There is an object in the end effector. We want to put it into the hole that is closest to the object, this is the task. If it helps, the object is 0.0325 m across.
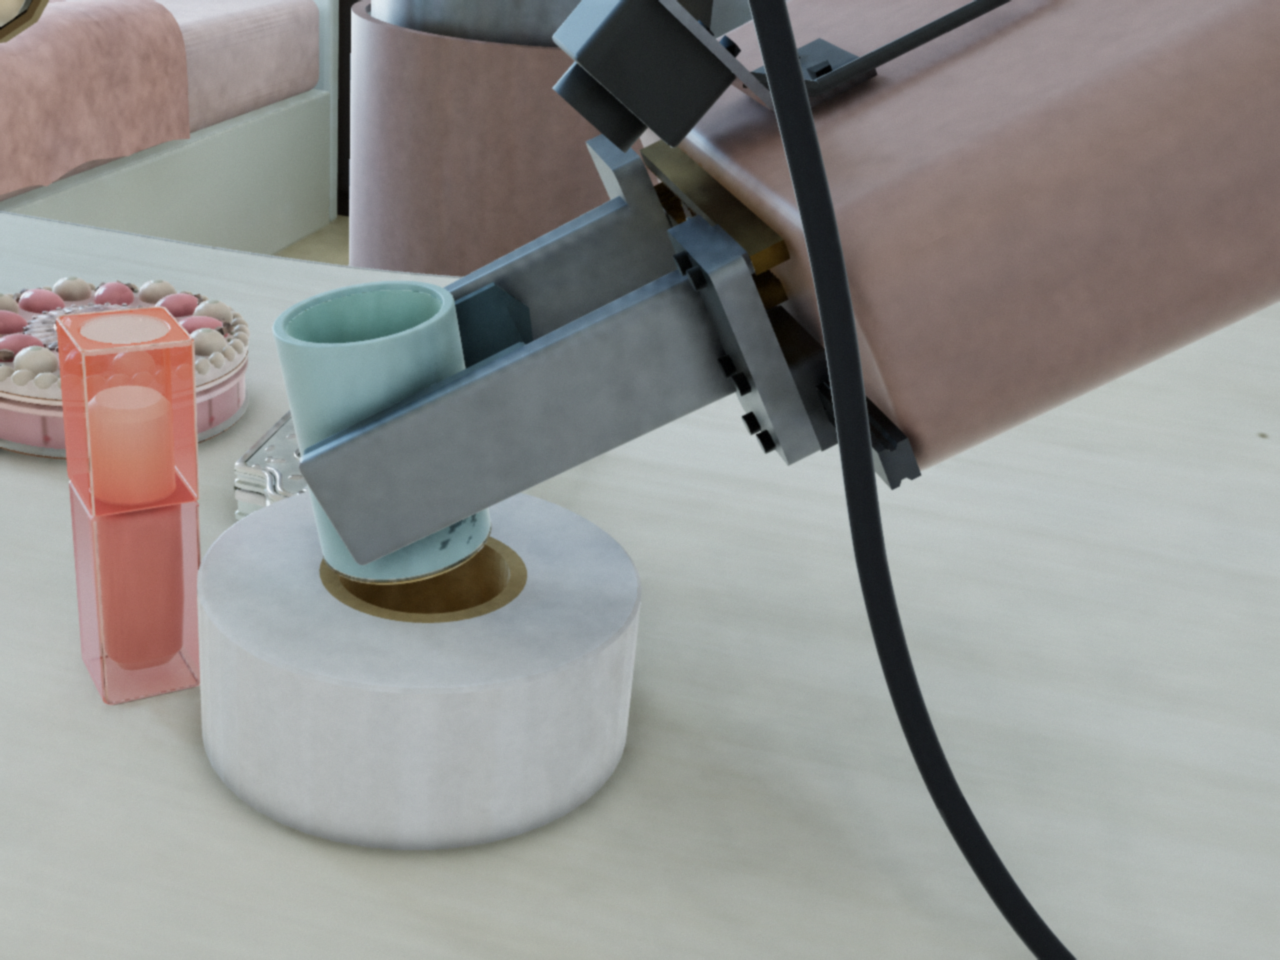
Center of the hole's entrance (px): (424, 570)
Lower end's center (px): (408, 543)
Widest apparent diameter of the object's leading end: 171 px
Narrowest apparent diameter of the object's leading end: 80 px
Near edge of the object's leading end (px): (407, 586)
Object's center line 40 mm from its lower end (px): (371, 351)
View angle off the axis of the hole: 61 deg
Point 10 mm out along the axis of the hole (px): (426, 524)
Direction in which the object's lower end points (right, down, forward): [0.10, 0.88, 0.46]
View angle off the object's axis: 62 deg
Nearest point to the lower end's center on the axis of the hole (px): (425, 544)
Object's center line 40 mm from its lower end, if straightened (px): (414, 348)
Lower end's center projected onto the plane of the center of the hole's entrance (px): (407, 569)
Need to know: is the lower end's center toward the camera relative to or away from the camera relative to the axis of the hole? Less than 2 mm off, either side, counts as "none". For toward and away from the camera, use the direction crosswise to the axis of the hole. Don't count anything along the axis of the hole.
none
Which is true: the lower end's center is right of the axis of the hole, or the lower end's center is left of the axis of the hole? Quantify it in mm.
Left, 3.2 mm
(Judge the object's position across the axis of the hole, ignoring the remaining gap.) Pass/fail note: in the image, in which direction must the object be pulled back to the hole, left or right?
Right
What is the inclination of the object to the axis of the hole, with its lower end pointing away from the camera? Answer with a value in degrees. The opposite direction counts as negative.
1
